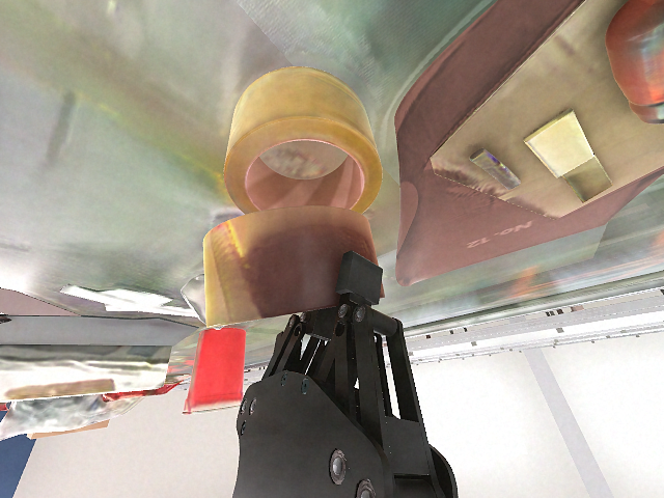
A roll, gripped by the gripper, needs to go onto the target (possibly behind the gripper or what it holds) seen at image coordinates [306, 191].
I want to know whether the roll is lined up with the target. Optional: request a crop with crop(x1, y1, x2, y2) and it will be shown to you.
crop(90, 80, 420, 410)
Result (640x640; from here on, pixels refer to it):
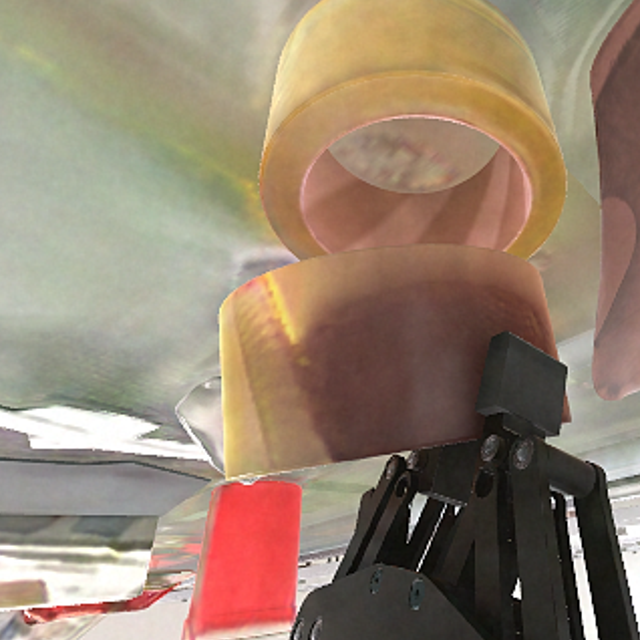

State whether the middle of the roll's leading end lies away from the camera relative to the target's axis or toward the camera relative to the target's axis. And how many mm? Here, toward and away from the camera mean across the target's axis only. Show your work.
Leading end at (391, 310), target at (419, 216)
Gap along the axis ≈ 37.0 mm
Pushed straight on, it lands at (389, 224)
Its miss has a component of 8.3 px away from the camera
Scale that way ≈ 1.92 px/mm
Offset = 8.3 / 1.92 = 4.3 mm
=> 4.3 mm away

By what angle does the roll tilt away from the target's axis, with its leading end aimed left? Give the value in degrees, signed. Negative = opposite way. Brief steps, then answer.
Leading end at (391, 310)
30 mm back along its center line: (403, 400)
If it were straight, that would be at (392, 395)
The difference has a component of 9.5 px right
At about 3.32 px/mm, that's 9.5 / 3.32 = 2.9 mm
Its tail end leans asin(2.9 / 30) = 6° that way, so its leading end points left
=> 6

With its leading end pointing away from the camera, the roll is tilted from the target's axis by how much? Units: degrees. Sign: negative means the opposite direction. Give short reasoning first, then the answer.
If it were straight, the roll would be seen about 58° from end-on
It's seen about 73° from end-on
Its tail end leans 73 - 58 = 15° away from the camera, so its leading end points toward the camera
=> -15
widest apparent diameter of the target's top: 308 px
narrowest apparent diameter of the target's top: 225 px
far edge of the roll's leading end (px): (393, 343)
